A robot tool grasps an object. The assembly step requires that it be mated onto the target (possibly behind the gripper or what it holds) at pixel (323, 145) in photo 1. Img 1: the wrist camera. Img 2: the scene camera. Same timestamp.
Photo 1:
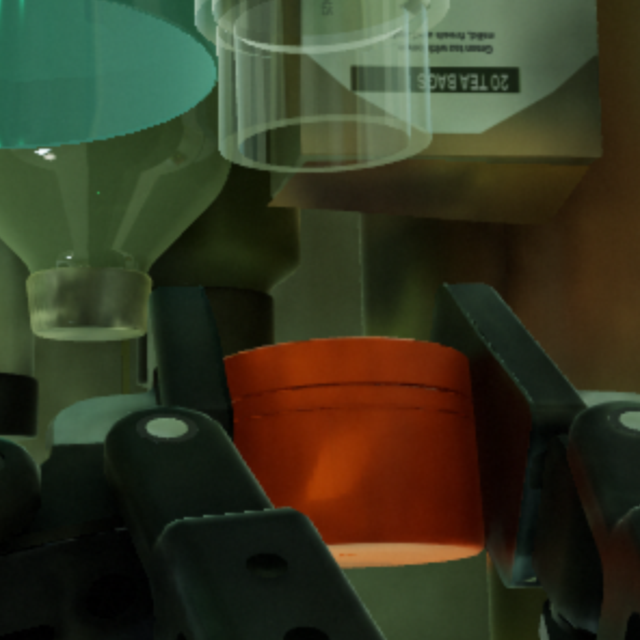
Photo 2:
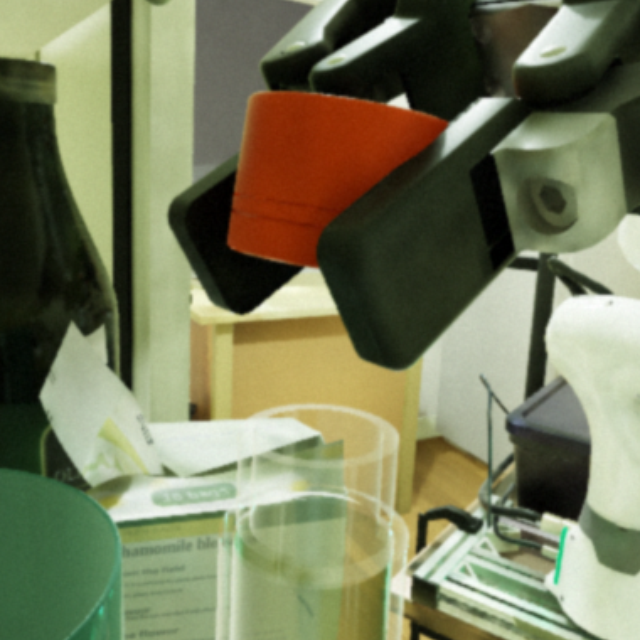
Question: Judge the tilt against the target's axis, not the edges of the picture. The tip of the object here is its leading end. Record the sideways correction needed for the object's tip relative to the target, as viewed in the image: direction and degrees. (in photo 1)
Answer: Right, 2°
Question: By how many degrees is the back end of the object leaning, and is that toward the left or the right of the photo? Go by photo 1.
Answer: 2°, toward the right.
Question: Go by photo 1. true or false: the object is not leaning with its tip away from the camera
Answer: false
